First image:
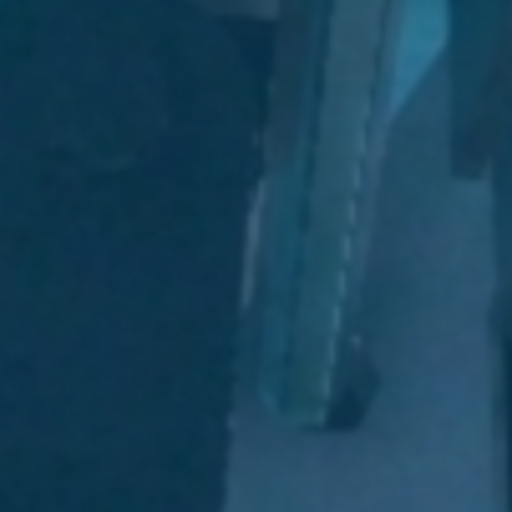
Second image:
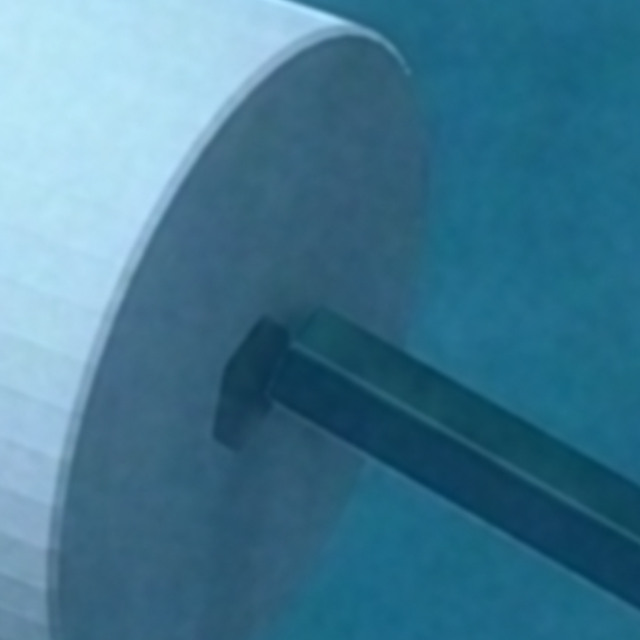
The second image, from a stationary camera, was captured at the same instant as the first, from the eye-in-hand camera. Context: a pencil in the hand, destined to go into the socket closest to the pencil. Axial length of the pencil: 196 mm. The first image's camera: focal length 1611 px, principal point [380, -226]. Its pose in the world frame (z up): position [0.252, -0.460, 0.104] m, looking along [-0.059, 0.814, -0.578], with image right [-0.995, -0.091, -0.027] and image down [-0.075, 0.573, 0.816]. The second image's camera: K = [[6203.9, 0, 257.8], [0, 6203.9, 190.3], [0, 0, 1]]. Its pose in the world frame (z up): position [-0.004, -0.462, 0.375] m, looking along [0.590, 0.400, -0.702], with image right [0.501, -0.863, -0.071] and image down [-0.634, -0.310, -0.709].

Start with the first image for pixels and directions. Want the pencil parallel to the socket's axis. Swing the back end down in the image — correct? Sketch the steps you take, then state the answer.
Leading end at [301, 390]
50 mm back along its center line: [342, 66]
If it were straight, that would be at [336, 215]
The difference has a component of 158.0 px up in the image
At about 12.37 px/mm, that's 158.0 / 12.37 = 12.8 mm
Its back end leans asin(12.8 / 50) = 15° that way, so its leading end points down in the image
So: Yes
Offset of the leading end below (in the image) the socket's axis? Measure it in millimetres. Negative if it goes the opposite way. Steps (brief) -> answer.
Leading end at [301, 390], socket at [327, 380]
Gap along the axis ≈ 2.2 mm
Pushed straight in, it lands at [300, 396]
Its miss has a component of 15.9 px down in the image
Scale that way ≈ 10.3 px/mm
Offset = 15.9 / 10.3 = 1.5 mm
So: 1.5
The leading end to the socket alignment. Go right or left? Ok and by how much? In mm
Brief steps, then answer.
Leading end at [301, 390], socket at [327, 380]
Gap along the axis ≈ 2.2 mm
Pushed straight in, it lands at [300, 396]
Its miss has a component of 26.8 px left
Scale that way ≈ 9.99 px/mm
Offset = 26.8 / 9.99 = 2.7 mm
So: 2.7 mm right
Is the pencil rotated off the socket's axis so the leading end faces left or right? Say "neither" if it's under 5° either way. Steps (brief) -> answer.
Leading end at [301, 390]
50 mm back along its center line: [342, 66]
If it were straight, that would be at [336, 215]
The difference has a component of 5.2 px right
At about 13.14 px/mm, that's 5.2 / 13.14 = 0.4 mm
Its back end leans asin(0.4 / 50) = 0° that way
So: neither
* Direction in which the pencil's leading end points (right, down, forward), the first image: [-0.10, 0.76, 0.64]
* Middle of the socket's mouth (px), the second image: [251, 383]
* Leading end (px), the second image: [295, 353]
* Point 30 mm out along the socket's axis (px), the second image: [631, 525]
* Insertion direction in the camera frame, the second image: [-0.86, -0.31, 0.40]
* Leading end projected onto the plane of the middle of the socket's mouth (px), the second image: [268, 343]
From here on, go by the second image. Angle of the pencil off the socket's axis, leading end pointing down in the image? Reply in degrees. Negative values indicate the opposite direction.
-9
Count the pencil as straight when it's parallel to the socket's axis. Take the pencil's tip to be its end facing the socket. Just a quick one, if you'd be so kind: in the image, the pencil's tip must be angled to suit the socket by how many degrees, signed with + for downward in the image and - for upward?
+9°
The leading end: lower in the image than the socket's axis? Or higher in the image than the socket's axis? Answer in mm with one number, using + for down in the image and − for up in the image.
-3.1
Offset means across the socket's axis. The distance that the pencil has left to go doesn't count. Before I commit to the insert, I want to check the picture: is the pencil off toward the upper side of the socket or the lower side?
It's off toward the upper side in the picture.
